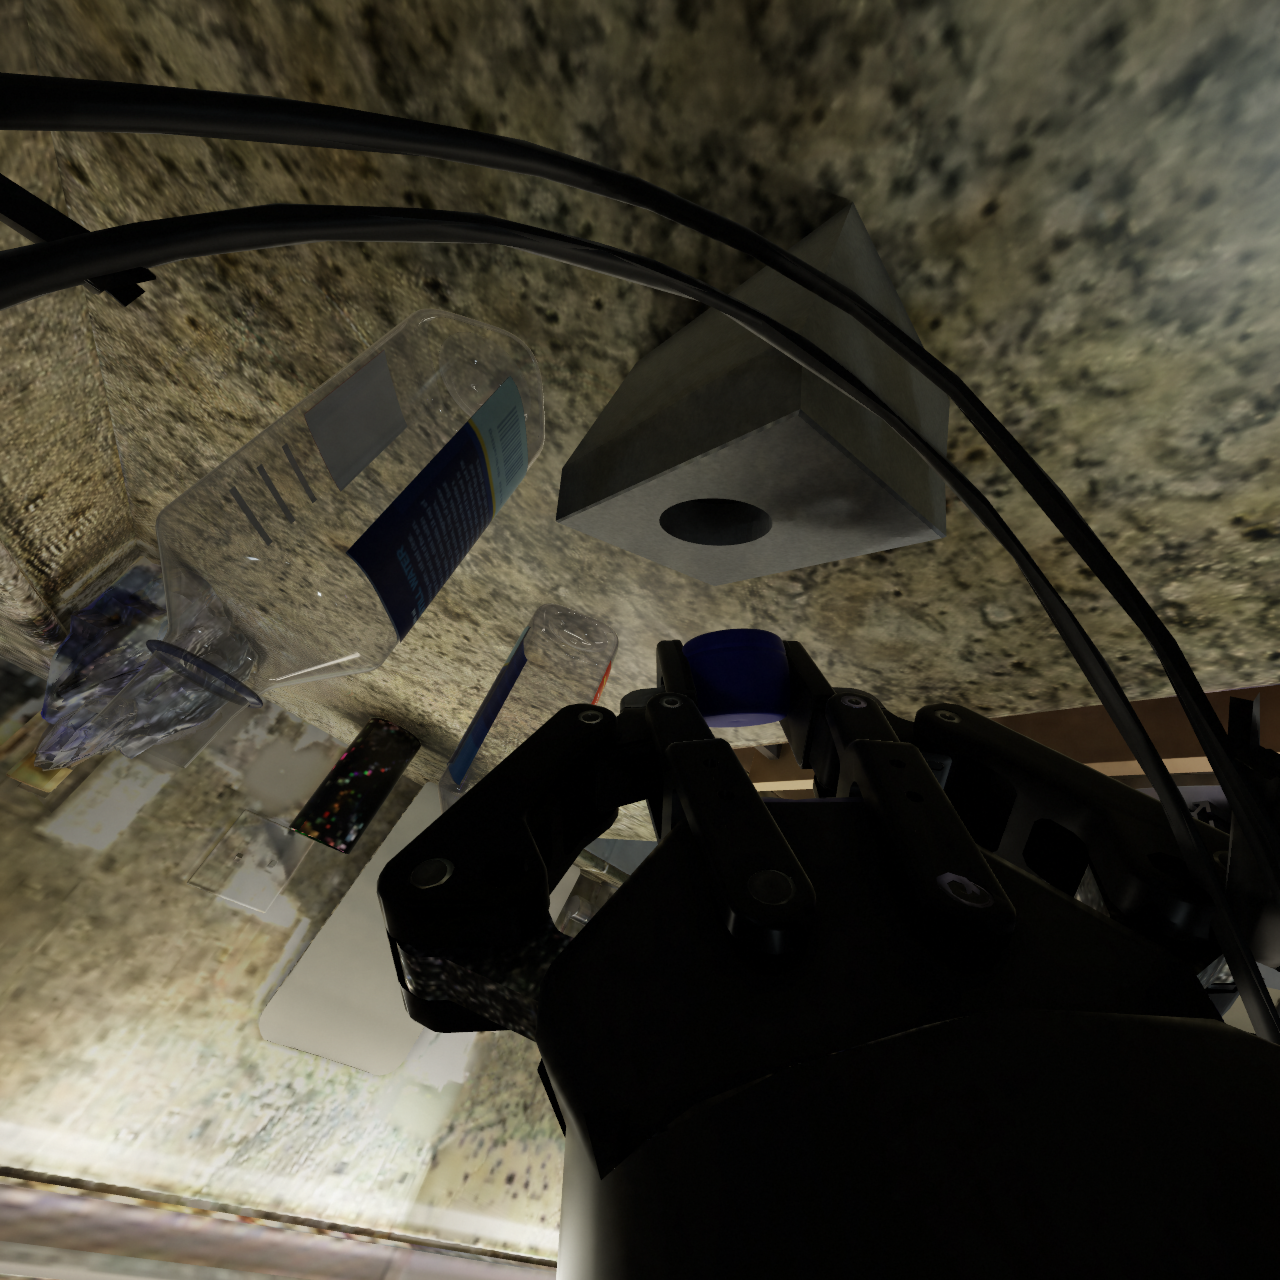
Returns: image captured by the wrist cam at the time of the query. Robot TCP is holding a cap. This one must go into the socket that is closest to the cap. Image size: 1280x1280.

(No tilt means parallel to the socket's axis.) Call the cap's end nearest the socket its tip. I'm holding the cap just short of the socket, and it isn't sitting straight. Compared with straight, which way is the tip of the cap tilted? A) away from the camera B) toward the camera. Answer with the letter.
A
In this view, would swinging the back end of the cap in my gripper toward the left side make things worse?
No
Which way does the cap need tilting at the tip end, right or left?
Right
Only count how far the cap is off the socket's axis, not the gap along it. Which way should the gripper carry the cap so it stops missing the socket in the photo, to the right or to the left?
It should carry it to the left.
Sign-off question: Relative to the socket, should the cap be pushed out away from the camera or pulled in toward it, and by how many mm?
In toward the camera, 14 mm
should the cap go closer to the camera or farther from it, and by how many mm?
closer to the camera, 14 mm
